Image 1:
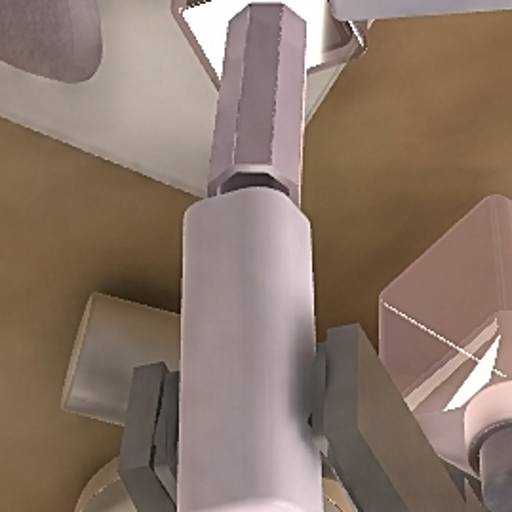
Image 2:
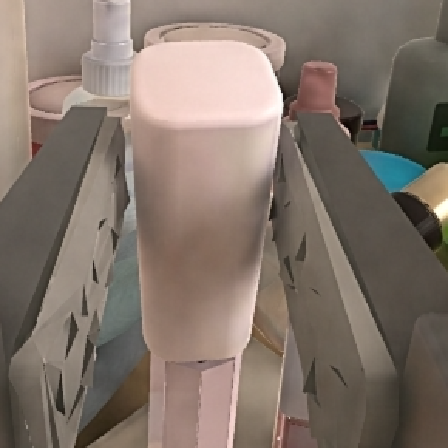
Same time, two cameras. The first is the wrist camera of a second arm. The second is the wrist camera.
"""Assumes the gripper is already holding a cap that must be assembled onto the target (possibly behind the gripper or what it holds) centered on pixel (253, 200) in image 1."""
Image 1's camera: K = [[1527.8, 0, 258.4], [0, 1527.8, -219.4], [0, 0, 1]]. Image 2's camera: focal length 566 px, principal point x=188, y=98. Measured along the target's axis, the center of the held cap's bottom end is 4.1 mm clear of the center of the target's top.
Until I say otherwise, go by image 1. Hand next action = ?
Swing the cap's rear end 5.4° left and 15.4° to the near side, pivoting on its leading end. Shift the cap 0.1 cm right. Then slide it straight on.
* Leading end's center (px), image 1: x=247, y=219
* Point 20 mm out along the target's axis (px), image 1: x=243, y=304
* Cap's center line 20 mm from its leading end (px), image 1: x=248, y=353
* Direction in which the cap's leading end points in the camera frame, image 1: [-0.02, -0.68, 0.73]
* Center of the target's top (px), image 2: x=197, y=334
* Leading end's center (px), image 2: x=195, y=311
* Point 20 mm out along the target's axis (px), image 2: x=204, y=222
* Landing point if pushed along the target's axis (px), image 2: x=194, y=333
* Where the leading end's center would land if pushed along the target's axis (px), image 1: x=249, y=199
